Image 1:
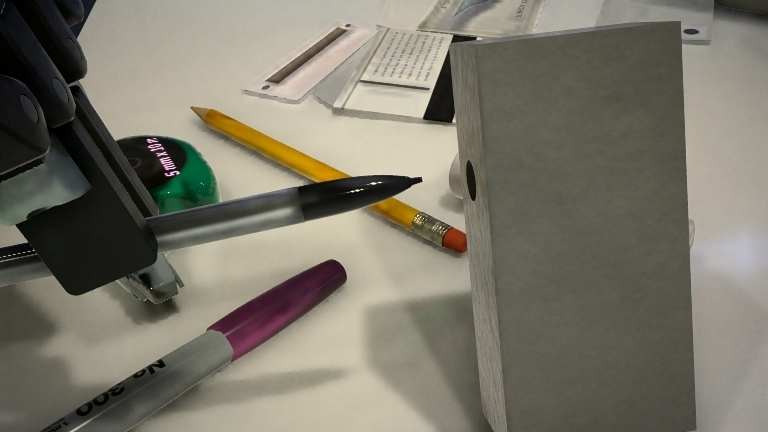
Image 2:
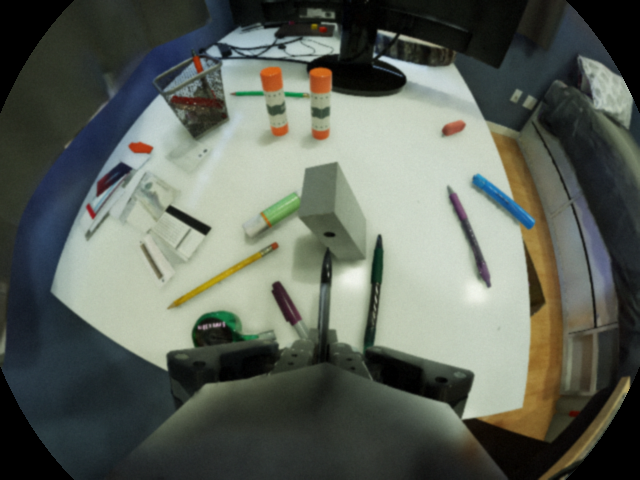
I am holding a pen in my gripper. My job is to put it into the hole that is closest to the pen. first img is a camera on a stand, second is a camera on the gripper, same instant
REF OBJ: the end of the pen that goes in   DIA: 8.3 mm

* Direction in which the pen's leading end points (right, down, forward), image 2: [0.07, -0.94, 0.33]
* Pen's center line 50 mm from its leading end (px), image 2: (324, 313)
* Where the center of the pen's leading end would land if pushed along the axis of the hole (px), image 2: (329, 233)
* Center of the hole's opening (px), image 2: (329, 234)
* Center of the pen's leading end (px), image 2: (328, 247)
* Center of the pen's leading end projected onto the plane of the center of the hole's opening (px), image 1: (470, 173)
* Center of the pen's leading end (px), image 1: (422, 179)
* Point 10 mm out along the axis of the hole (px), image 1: (429, 186)

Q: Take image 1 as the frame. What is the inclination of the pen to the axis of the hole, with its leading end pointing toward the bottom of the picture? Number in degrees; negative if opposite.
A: -4

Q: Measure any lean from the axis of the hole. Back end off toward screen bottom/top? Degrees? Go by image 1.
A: Toward screen bottom, 4°
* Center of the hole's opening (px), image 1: (471, 180)
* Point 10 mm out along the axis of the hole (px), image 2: (328, 246)
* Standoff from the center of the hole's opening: 11.6 mm
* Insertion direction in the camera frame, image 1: [0.99, -0.13, 0.11]
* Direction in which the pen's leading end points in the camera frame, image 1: [0.98, -0.20, 0.08]
